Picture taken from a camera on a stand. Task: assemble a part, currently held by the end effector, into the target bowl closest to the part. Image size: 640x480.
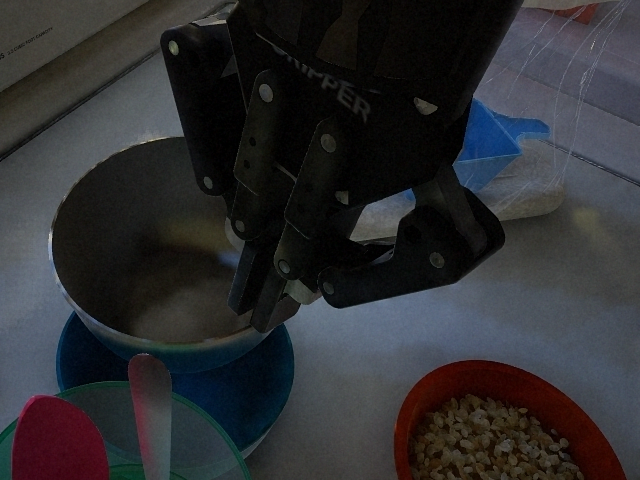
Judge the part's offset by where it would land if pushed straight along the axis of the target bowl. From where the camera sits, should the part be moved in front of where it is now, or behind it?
in front

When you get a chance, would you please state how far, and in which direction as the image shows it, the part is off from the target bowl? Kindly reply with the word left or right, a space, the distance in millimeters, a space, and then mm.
right 1 mm

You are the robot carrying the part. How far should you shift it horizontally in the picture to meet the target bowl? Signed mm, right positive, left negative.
-1 mm

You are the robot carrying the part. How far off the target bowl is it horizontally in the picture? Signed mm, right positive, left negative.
+1 mm

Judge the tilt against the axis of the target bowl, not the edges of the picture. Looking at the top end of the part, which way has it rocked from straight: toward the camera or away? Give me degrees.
Toward the camera, 3°

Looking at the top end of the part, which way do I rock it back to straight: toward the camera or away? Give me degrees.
Away from the camera, 3°

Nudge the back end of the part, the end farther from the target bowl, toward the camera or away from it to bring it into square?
Away from it

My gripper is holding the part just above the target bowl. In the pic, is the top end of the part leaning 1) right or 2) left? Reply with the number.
2
